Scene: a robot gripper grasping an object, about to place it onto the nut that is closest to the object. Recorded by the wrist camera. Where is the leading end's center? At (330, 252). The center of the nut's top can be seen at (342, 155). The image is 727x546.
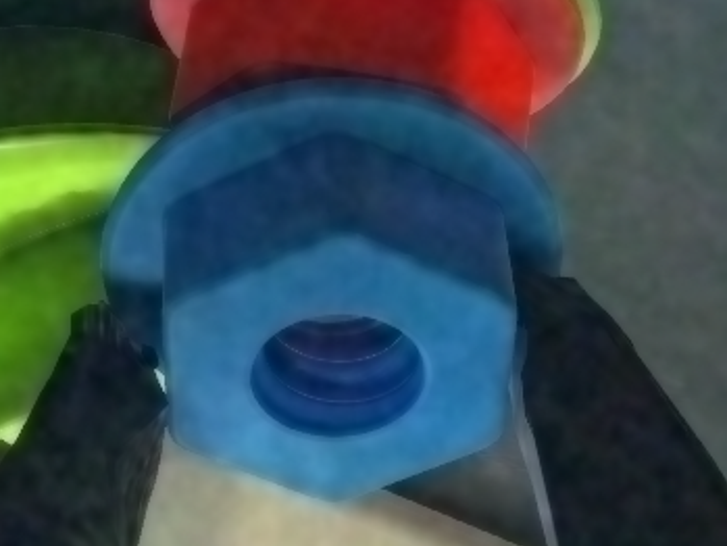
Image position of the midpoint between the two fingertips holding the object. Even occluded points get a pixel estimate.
(330, 299)
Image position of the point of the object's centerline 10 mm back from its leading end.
(336, 347)
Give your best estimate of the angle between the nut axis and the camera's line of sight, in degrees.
62.5
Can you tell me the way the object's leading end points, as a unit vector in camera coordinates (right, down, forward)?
[-0.01, -0.62, 0.79]
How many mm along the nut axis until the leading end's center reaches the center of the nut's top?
7.0 mm
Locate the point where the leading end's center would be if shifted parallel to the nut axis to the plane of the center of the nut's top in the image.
(343, 171)
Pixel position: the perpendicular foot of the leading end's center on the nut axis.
(329, 237)
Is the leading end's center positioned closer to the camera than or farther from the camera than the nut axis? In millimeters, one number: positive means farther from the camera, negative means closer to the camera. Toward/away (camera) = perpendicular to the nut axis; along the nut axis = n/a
2.6
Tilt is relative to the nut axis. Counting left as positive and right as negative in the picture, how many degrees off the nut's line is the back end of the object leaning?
-8.4°
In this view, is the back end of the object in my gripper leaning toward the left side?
No
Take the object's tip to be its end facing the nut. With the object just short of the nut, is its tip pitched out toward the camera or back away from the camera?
Back away from the camera
